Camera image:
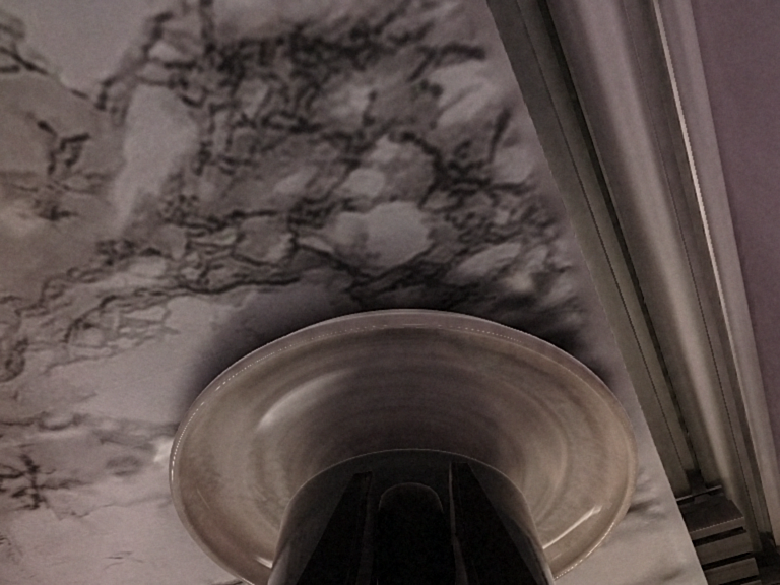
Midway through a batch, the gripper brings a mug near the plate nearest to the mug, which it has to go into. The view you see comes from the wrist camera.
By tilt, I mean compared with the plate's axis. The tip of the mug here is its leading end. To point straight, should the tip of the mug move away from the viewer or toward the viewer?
away
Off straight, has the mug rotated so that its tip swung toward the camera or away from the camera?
Toward the camera
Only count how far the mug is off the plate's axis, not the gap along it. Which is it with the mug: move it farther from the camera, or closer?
Move it farther from the camera, 8.9 mm.
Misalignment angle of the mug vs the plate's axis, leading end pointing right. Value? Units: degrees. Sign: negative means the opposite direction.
0
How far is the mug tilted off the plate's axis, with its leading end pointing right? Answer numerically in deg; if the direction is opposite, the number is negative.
0
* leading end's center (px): (405, 518)
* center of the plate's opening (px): (404, 509)
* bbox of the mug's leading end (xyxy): [290, 445, 520, 572]
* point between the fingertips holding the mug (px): (410, 493)
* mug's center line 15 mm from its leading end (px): (408, 560)
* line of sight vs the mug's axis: 61°
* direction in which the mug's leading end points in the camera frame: [-0.02, -0.56, 0.83]
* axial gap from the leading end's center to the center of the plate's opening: 9.6 mm
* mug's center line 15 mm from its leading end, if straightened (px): (407, 558)
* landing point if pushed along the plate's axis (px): (404, 495)
